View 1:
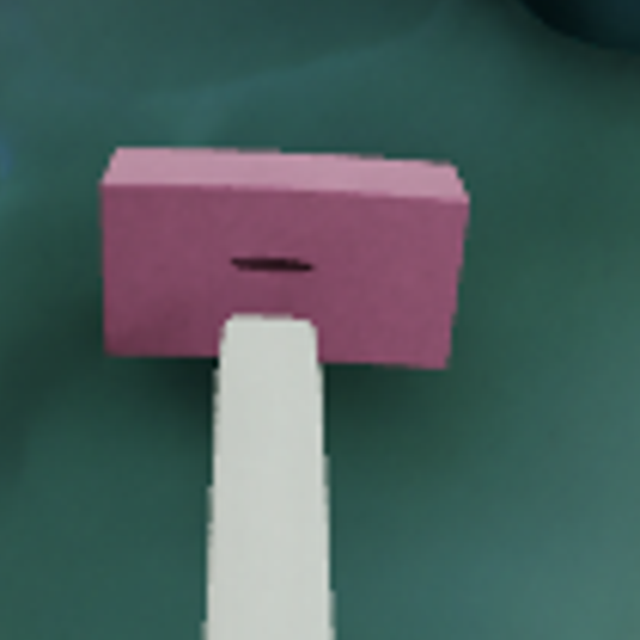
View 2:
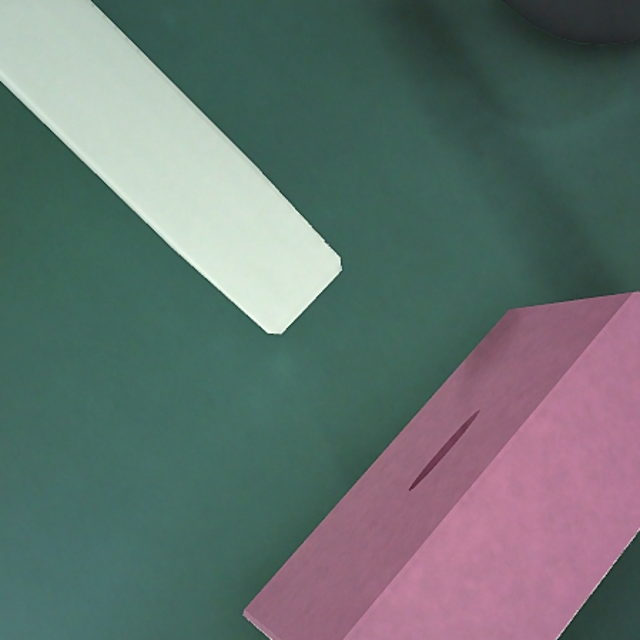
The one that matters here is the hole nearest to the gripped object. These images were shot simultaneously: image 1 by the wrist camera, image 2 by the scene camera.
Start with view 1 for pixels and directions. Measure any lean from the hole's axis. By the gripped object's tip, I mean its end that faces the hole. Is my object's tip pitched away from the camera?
No.
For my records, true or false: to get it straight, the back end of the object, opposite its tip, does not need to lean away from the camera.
True
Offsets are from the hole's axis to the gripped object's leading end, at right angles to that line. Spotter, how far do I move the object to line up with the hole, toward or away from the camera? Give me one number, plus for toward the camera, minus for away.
-1.6 mm
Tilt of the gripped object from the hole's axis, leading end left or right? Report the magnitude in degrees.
Left, 1 degree
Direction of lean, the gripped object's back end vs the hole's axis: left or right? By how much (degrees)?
Right, 1 degree
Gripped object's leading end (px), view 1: x=269, y=319
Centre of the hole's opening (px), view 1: x=271, y=264
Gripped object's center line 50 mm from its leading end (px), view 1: x=270, y=476
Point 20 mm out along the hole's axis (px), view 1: x=271, y=300
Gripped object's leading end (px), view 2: x=311, y=301
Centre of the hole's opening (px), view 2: x=444, y=449
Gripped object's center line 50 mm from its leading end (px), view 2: x=55, y=51
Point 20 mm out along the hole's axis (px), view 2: x=364, y=364
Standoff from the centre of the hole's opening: 33.2 mm
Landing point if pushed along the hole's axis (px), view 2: x=450, y=448
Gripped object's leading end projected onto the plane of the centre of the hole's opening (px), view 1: x=270, y=258
